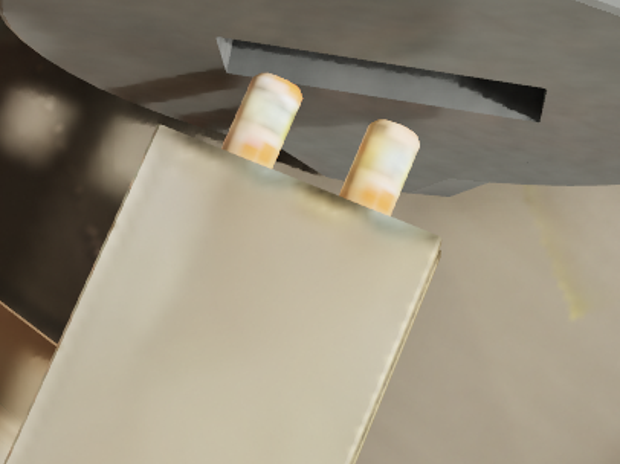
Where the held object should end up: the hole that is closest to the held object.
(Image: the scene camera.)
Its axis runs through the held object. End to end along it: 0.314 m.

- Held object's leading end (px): (338, 105)
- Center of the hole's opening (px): (381, 80)
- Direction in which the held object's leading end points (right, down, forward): [0.38, -0.90, 0.23]
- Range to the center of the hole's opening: 33.0 cm
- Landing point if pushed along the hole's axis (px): (343, 75)
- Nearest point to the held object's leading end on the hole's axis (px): (376, 111)
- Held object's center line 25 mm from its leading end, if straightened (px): (310, 263)
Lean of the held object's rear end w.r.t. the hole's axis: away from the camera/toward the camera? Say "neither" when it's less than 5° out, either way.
neither
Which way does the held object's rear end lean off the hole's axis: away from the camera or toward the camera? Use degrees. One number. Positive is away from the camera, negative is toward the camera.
1
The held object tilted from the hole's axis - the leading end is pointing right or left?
Right
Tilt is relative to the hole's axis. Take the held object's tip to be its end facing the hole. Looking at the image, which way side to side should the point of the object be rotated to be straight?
Left
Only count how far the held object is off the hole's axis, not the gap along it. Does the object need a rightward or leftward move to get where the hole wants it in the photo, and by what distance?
Rightward, 5.9 mm
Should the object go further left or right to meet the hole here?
right
